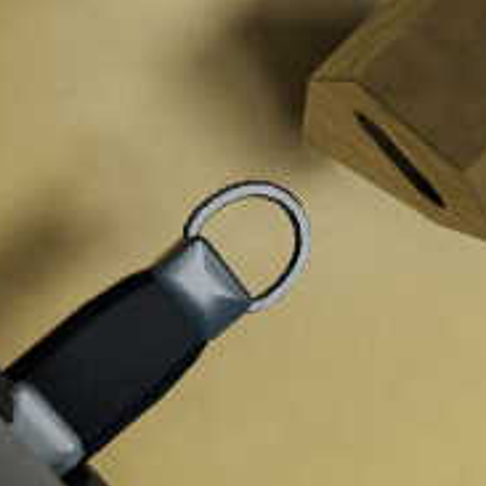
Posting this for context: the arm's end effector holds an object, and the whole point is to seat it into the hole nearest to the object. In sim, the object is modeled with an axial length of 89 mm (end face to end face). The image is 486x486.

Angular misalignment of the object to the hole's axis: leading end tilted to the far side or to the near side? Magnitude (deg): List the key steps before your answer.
If it were straight, the object would be seen about 82° from end-on
It's seen about 76° from end-on
Its rear end leans 82 - 76 = 6° to the near side, so its leading end points to the far side
=> 6° to the far side

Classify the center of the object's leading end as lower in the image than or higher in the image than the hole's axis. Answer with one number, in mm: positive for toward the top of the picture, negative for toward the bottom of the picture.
6.4

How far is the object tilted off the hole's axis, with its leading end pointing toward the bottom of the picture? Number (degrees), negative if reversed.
4
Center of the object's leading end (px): [300, 202]
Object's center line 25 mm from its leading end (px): [181, 301]
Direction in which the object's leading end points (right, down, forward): [0.77, -0.64, 0.05]
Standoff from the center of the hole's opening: 16.5 mm
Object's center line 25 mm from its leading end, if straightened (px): [189, 310]
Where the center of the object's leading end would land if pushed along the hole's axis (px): [373, 129]
